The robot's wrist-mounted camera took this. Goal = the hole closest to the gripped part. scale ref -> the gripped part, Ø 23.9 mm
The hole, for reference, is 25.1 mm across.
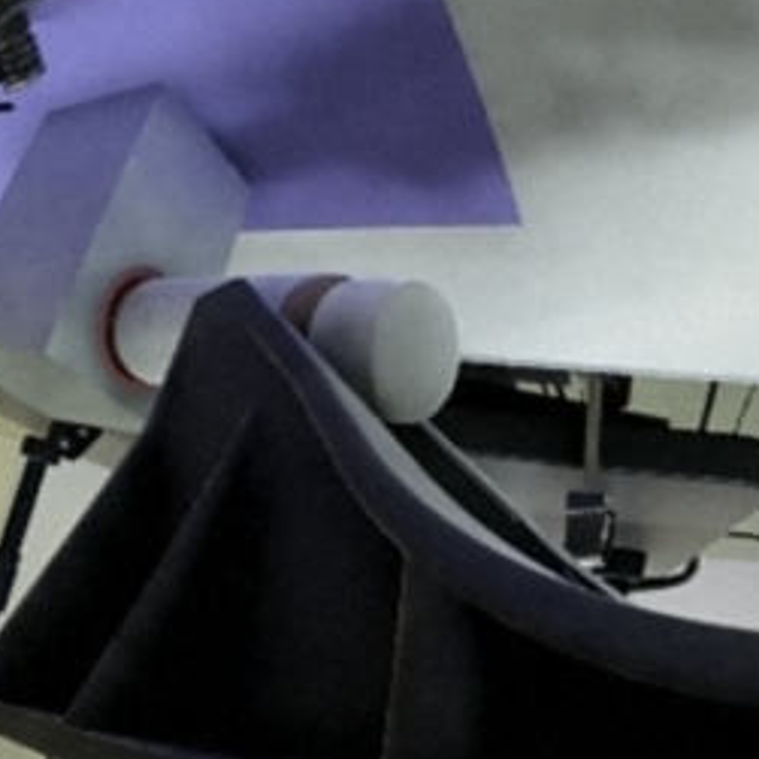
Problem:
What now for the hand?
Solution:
Swing the gripped part's tail end 19° to the far side, pivoting on its leading end. Then guide it straight in.
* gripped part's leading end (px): (154, 331)
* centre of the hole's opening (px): (142, 329)
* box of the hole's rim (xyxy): [105, 275, 176, 382]
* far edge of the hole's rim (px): (176, 330)
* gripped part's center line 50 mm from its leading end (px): (296, 342)
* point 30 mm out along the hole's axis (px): (249, 332)
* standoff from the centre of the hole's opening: 4 mm
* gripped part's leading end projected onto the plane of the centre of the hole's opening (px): (142, 330)
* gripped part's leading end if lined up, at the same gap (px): (154, 329)
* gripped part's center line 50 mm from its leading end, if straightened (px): (352, 337)
